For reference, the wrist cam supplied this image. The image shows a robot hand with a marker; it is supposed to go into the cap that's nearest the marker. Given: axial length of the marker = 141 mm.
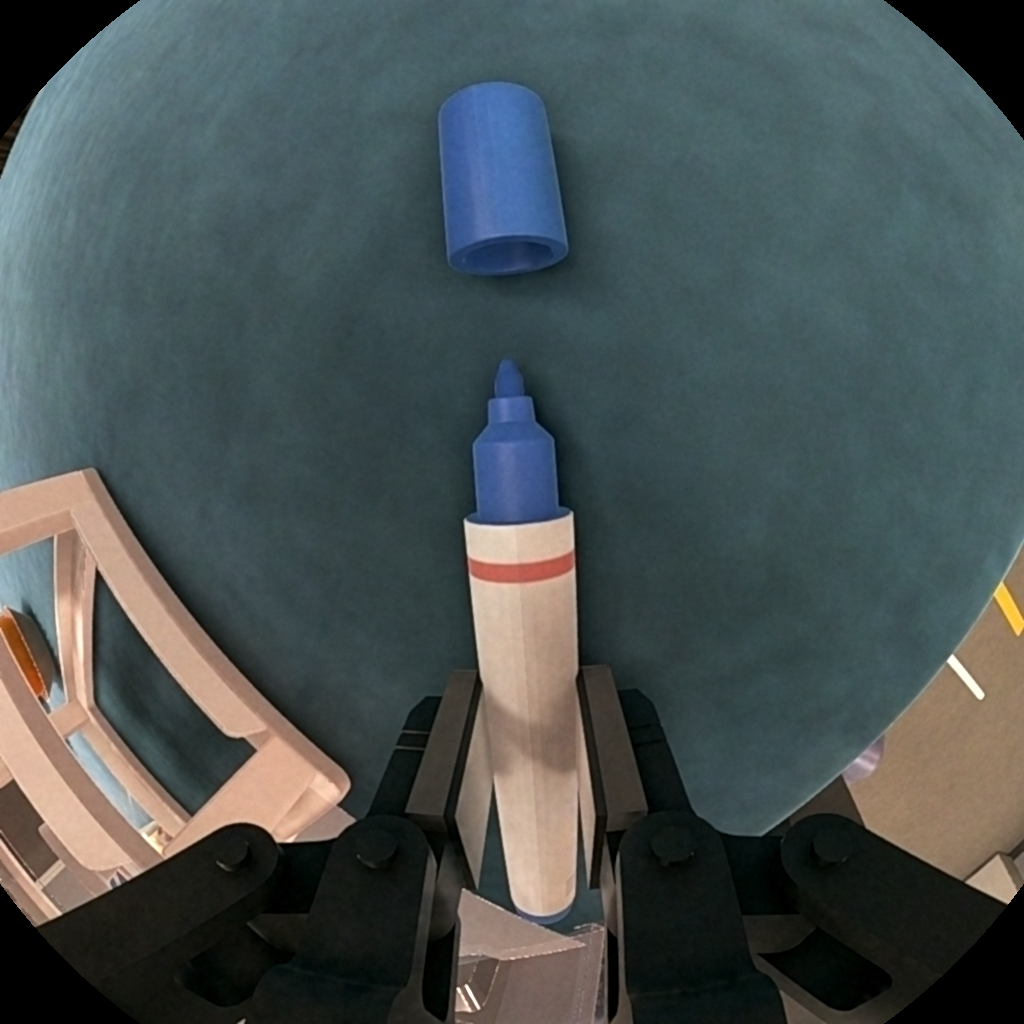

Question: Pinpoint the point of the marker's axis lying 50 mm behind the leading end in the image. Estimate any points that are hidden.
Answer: [527, 647]

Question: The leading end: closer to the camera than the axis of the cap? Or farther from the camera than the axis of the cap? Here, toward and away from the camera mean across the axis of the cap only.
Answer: Farther

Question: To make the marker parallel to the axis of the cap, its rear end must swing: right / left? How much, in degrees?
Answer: Right, 1°

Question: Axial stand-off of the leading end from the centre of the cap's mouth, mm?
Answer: 16.4 mm

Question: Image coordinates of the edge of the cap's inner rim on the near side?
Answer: [507, 242]

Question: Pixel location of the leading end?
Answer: [507, 359]

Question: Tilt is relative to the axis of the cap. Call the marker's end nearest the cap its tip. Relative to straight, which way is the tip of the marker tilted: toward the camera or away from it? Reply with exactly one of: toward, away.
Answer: away

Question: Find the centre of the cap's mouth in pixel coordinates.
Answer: [508, 257]

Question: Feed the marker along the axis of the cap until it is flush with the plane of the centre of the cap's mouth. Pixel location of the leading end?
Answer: [497, 266]
